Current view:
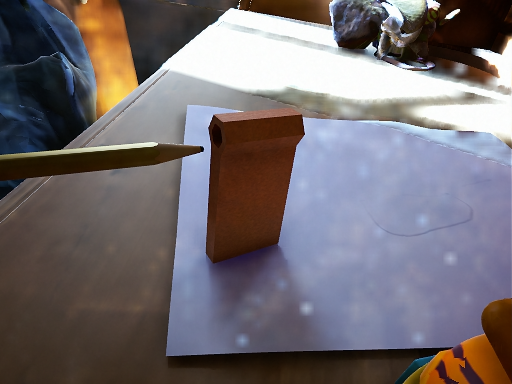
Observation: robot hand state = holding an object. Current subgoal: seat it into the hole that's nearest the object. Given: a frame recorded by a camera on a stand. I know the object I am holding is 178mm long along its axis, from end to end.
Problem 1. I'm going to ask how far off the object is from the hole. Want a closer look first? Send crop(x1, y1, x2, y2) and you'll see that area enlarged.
crop(110, 90, 240, 220)
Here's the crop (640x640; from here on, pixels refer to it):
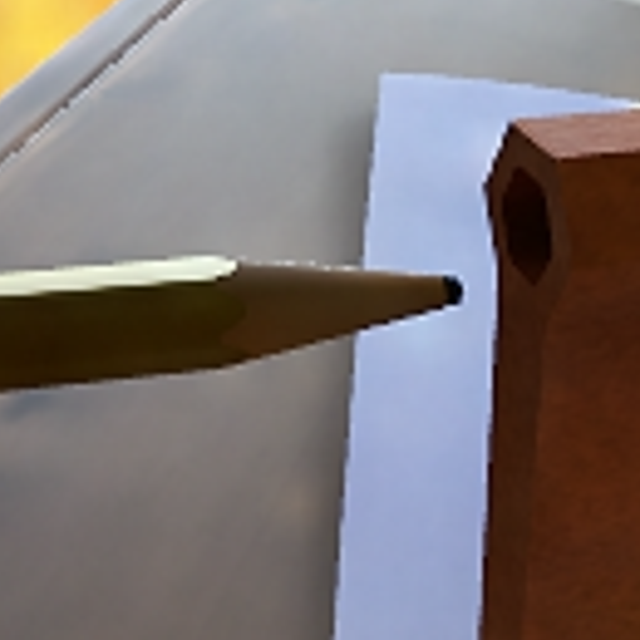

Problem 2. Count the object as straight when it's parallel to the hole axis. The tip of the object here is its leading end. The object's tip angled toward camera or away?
toward

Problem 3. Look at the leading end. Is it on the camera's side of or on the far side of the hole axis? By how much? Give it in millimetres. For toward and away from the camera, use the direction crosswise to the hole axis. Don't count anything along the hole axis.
far side, 1.1 mm

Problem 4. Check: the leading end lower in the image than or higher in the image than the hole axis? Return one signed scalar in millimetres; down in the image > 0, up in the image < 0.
3.9

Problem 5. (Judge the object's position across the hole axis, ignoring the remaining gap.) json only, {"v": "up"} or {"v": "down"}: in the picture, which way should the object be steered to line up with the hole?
{"v": "up"}

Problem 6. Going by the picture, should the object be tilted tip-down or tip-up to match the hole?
tip-up

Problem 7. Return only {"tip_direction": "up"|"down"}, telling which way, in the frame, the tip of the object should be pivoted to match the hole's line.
{"tip_direction": "up"}
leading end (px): [464, 289]
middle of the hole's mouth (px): [526, 226]
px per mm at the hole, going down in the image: 14.2
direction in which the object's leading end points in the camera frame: [0.93, -0.13, 0.34]
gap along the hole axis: 5.0 mm
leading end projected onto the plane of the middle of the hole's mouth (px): [527, 281]
